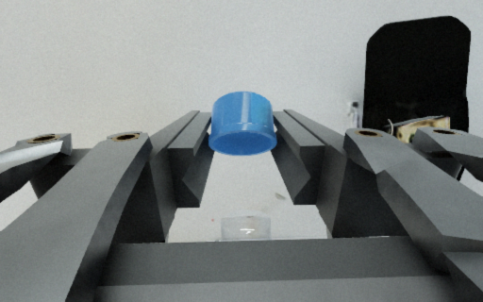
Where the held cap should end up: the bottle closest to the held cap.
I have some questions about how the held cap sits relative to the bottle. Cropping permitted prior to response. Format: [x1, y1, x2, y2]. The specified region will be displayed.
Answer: [180, 70, 390, 280]
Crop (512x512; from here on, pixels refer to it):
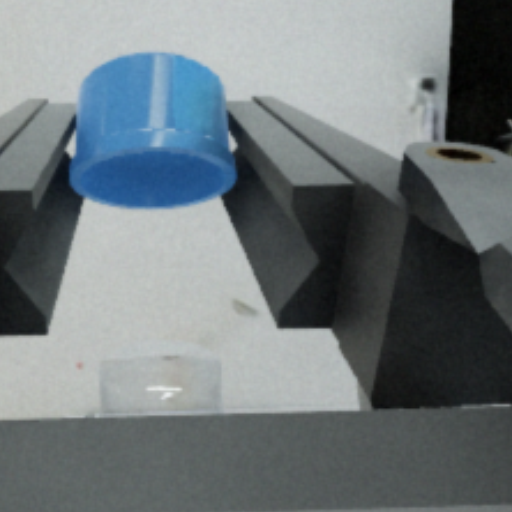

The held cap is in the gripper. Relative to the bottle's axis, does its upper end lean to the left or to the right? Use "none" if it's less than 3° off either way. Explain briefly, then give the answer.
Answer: Lower end at [153, 183]
20 mm back along its center line: [151, 96]
If it were straight, that would be at [148, 80]
The difference has a component of 1.8 px to the right
At about 4.93 px/mm, that's 1.8 / 4.93 = 0.4 mm
Its upper end leans asin(0.4 / 20) = 1° that way, so its lower end points to the left
Final answer: none

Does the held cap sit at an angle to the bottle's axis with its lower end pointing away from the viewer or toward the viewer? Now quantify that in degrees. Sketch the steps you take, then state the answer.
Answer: If it were straight, the held cap would be seen about 85° from end-on
It's seen about 112° from end-on
Its upper end leans 112 - 85 = 27° away from the viewer, so its lower end points toward the viewer
Final answer: Toward, 27°
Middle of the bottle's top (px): [159, 364]
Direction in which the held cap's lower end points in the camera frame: [0.02, 0.94, -0.34]
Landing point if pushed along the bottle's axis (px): [160, 368]
